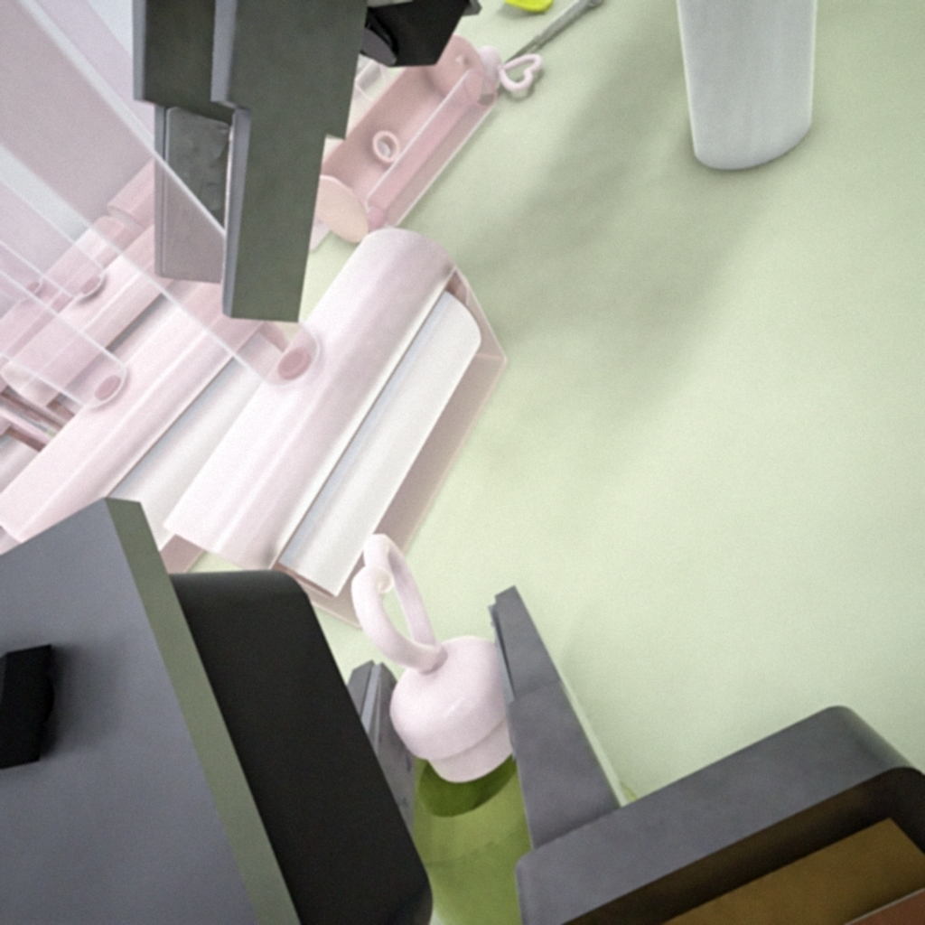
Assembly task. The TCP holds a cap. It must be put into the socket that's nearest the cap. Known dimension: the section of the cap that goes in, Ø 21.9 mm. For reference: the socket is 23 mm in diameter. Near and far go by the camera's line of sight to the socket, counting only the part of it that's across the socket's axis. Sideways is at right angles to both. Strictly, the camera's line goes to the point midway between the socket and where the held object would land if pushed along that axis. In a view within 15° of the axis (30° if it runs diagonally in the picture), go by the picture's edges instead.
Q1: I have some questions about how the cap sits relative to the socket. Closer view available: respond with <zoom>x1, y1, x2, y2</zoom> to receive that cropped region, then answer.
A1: <zoom>250, 430, 630, 810</zoom>
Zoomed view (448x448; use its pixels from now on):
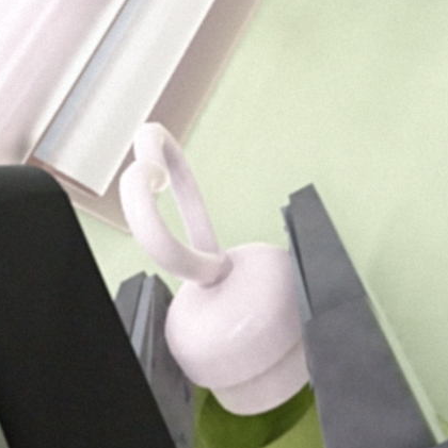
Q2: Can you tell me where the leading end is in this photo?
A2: (270, 360)
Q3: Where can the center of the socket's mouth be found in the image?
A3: (262, 389)
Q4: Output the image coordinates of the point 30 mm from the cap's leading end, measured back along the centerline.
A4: (169, 201)
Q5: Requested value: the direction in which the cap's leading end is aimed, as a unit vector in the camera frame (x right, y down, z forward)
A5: [0.48, 0.85, 0.22]
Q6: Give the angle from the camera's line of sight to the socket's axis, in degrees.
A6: 56.5 deg
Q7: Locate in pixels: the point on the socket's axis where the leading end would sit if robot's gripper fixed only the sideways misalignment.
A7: (243, 361)
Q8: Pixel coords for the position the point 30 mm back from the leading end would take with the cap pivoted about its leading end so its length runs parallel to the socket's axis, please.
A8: (166, 199)
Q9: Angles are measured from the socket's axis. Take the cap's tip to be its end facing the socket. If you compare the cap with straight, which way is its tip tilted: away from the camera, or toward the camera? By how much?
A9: Away from the camera, 2.7 degrees
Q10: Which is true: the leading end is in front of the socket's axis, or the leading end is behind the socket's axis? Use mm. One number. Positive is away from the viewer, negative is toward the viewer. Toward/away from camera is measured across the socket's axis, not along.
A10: -4
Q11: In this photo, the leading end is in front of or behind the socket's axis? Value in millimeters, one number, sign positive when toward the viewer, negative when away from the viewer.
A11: +4
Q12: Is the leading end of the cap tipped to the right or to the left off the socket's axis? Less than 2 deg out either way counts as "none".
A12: none
